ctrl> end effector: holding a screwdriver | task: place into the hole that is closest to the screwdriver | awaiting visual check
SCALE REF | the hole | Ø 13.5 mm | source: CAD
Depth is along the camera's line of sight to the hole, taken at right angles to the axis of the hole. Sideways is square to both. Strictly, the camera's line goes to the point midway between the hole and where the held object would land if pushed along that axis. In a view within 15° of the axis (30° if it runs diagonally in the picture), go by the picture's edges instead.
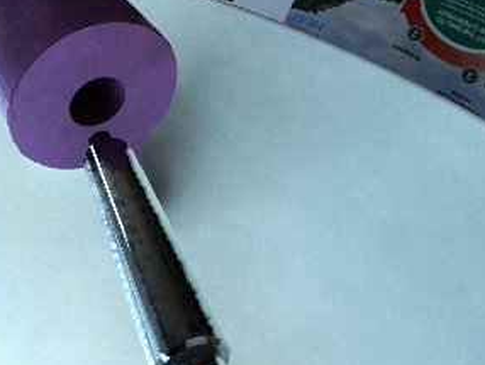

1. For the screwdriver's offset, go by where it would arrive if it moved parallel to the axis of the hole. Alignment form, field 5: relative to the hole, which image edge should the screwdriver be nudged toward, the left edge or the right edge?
Right edge

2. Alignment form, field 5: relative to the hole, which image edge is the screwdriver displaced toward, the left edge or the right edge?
Left edge

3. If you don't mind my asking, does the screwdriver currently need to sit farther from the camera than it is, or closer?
farther

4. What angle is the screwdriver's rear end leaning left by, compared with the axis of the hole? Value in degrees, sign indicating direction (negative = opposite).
4

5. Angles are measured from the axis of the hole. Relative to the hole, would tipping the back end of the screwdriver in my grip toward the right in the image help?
Yes

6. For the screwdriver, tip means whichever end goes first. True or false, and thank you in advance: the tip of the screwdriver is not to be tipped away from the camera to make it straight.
True

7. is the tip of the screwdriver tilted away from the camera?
yes

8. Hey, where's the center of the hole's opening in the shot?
(97, 102)

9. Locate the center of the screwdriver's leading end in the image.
(97, 133)

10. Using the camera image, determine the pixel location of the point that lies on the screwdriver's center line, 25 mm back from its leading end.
(125, 200)

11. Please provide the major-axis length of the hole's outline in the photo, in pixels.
61

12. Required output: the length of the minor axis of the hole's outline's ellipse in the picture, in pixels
43

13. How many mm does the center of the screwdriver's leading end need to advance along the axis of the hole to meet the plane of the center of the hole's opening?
9.6 mm

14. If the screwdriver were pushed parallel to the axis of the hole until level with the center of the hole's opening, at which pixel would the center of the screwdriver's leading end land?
(79, 105)
